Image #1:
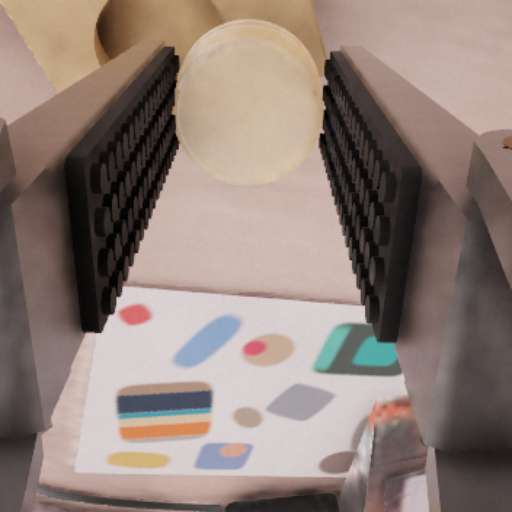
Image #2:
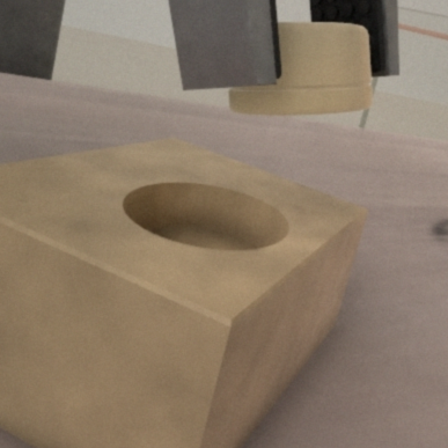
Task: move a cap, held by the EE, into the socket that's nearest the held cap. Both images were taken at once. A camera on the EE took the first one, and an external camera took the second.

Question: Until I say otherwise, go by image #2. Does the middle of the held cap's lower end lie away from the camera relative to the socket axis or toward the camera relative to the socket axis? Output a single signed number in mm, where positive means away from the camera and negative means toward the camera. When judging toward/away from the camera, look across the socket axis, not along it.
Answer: 12

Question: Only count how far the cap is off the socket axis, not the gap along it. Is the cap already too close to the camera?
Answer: No

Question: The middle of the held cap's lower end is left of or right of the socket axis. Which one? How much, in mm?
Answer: 13 mm right

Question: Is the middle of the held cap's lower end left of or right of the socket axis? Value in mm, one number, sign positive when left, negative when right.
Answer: -13

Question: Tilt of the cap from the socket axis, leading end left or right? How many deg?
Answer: 16° right

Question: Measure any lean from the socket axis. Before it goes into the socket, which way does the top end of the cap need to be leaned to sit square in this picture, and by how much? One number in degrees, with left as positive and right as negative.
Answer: -16°

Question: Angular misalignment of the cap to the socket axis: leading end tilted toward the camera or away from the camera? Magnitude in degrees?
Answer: 5° toward
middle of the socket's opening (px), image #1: (161, 45)
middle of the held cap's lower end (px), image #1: (248, 93)
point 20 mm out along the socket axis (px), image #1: (164, 89)
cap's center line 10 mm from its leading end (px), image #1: (248, 106)
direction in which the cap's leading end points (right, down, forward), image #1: [0.02, -0.50, 0.87]
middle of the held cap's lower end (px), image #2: (302, 108)
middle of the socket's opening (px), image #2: (210, 212)
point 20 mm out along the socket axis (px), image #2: (234, 113)
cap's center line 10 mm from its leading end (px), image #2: (300, 61)
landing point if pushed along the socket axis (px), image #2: (277, 204)
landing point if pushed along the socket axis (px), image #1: (236, 44)

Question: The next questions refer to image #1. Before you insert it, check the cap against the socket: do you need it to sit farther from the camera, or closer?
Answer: Closer
